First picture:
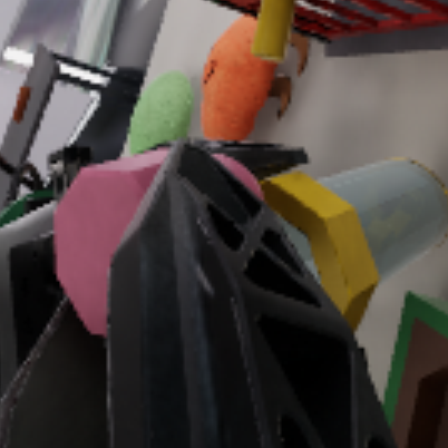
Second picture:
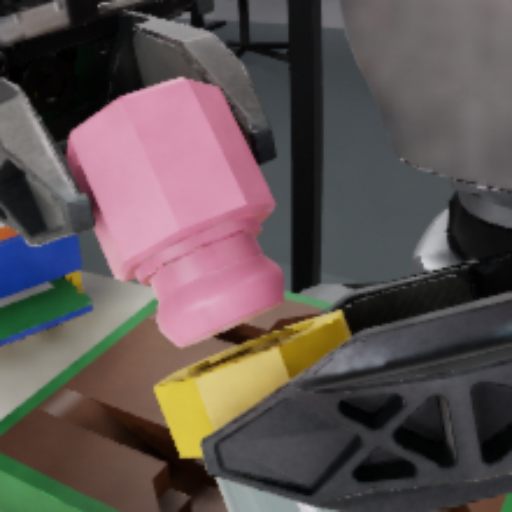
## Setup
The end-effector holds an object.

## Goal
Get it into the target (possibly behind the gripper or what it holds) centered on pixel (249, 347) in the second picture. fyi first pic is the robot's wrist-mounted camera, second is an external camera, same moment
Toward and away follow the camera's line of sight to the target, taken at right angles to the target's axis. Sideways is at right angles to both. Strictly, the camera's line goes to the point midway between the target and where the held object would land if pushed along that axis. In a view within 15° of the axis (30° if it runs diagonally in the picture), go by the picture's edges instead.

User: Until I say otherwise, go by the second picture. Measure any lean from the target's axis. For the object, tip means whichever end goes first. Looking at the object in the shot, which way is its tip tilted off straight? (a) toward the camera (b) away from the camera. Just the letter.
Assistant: a

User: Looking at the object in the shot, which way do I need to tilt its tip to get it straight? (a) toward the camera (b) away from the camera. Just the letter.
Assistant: b

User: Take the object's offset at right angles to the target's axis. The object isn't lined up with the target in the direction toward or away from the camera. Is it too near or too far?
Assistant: Too near

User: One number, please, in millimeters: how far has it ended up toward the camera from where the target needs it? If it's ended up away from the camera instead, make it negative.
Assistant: +15.0 mm

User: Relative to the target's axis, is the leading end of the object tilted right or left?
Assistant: right

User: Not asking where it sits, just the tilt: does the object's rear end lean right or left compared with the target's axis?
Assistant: left
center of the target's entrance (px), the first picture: (267, 269)
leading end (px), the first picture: (227, 202)
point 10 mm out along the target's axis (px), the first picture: (240, 281)
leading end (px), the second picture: (232, 325)
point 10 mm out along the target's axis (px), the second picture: (229, 295)
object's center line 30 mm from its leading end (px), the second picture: (157, 160)
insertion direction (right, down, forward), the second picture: [0.36, 0.93, -0.03]
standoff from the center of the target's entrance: 5.5 mm
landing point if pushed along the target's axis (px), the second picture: (244, 356)
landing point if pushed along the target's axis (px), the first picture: (242, 198)
